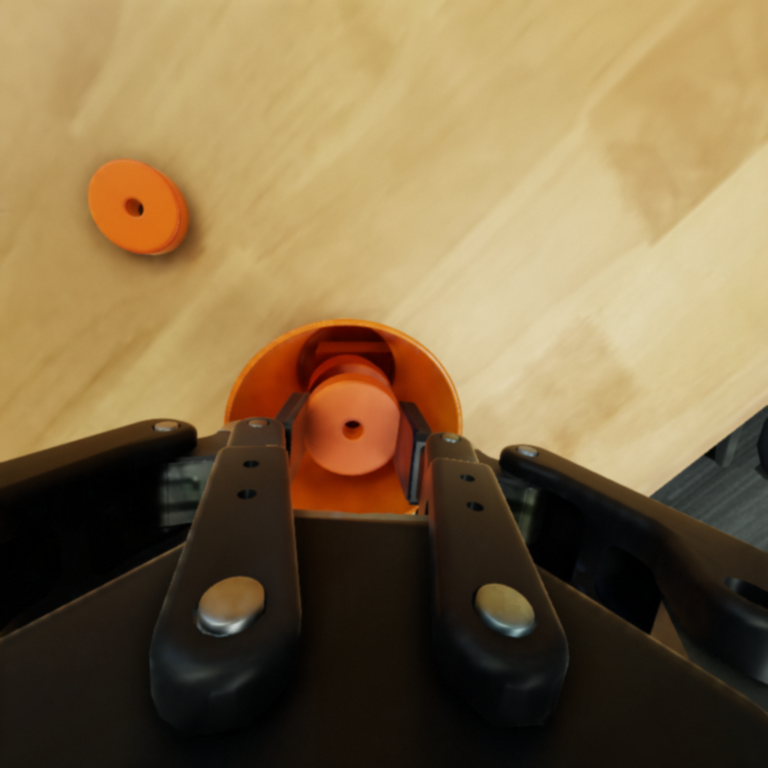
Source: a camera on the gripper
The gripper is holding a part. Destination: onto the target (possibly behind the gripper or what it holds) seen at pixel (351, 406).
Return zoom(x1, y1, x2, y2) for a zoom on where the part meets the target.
zoom(260, 320, 440, 500)
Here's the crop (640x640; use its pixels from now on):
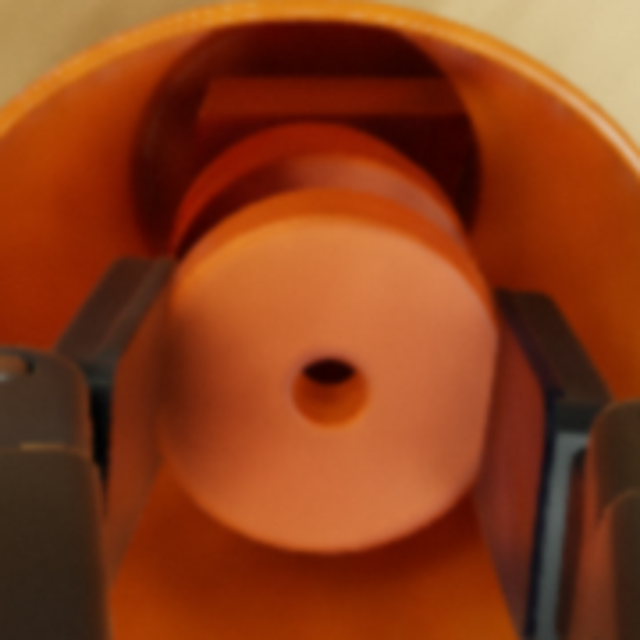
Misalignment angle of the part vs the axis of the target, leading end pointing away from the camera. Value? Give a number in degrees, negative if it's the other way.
1
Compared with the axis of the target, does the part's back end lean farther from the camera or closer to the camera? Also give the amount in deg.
Closer, 1°
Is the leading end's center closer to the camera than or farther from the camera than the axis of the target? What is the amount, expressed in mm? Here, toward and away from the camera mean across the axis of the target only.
Farther, 0.2 mm
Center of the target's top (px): (324, 306)
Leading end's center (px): (329, 352)
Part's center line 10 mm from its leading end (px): (329, 392)
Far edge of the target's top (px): (332, 448)
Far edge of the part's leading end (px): (337, 505)
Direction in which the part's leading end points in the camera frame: [-0.09, -0.30, 0.95]
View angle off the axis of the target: 22°
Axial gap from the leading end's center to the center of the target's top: 12.7 mm
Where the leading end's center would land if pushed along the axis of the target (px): (326, 307)
